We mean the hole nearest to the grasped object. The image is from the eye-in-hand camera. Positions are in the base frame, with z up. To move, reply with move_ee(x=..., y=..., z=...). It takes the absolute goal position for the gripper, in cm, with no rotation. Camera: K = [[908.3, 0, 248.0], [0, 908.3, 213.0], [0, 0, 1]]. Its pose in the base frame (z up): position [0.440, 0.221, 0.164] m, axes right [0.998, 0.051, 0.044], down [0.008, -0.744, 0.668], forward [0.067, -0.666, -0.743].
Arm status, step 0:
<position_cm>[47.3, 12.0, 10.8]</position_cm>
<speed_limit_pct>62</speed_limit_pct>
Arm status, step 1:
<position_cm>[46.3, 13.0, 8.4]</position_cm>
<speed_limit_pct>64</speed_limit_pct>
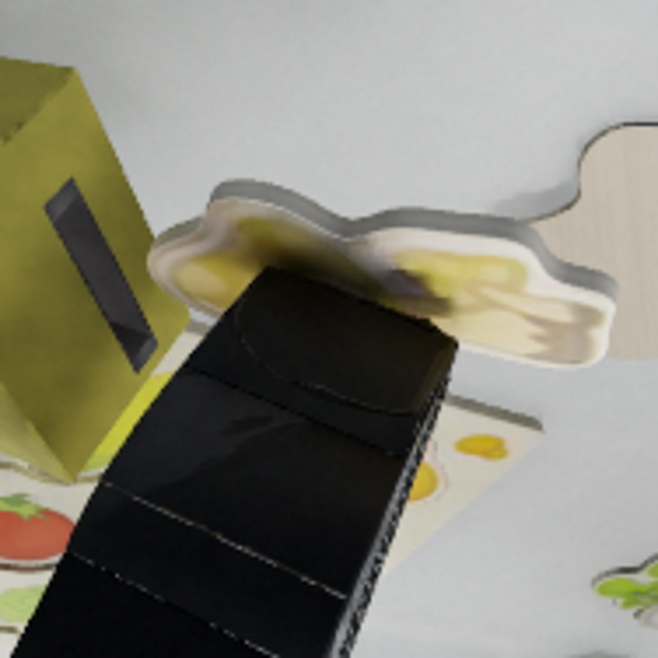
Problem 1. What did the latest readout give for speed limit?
64%

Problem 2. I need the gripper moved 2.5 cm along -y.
move_ee(x=46.3, y=10.5, z=8.4)

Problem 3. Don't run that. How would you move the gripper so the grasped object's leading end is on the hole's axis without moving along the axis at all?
move_ee(x=46.3, y=12.8, z=8.5)
